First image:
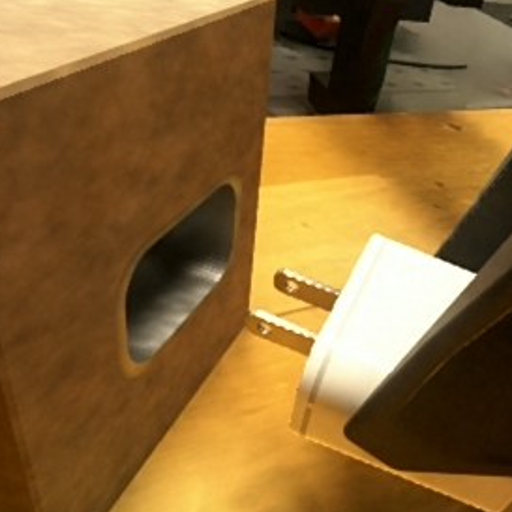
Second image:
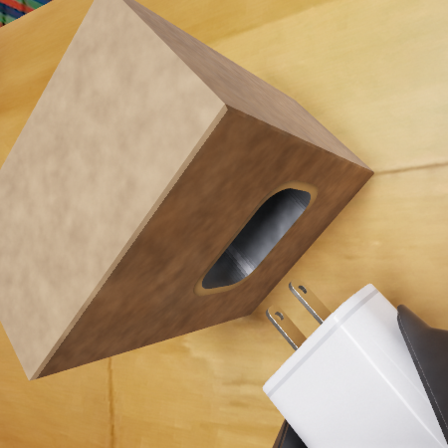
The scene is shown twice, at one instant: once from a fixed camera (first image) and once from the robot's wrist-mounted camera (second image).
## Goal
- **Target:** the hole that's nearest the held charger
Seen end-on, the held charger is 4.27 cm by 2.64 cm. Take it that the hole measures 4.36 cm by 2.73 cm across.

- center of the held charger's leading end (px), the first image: (261, 297)
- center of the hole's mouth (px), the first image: (188, 268)
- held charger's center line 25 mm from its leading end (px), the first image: (375, 343)
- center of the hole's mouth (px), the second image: (258, 240)
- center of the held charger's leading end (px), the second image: (280, 294)
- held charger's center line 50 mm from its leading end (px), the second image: (402, 434)
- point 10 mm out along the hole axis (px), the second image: (277, 263)
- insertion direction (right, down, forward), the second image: [-0.64, -0.67, 0.37]
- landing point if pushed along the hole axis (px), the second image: (244, 251)
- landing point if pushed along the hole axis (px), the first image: (176, 269)
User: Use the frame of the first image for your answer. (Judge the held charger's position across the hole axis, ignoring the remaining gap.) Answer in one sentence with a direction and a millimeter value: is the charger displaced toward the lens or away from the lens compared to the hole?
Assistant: It is displaced 5.2 mm toward the lens.
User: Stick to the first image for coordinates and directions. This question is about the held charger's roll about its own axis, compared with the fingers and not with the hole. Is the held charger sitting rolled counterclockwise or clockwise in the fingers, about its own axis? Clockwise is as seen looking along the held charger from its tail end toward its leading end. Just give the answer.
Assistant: counterclockwise
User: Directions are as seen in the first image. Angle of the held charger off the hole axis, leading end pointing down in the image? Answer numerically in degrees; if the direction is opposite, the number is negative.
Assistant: -4
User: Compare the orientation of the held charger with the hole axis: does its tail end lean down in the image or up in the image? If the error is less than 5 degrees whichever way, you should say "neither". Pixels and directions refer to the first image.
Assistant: neither
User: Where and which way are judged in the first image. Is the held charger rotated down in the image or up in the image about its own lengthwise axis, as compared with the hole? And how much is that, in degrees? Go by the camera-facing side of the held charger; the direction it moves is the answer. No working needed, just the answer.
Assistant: down, 9 degrees
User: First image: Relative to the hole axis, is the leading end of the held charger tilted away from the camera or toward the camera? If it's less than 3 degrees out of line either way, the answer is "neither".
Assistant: neither
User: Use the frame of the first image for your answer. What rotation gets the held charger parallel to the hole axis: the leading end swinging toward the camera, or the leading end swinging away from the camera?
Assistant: away
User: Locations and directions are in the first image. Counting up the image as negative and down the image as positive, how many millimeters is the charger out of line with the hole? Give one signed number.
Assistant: +1.0 mm
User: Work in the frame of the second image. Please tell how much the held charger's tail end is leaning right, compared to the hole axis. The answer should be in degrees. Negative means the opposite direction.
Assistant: 1
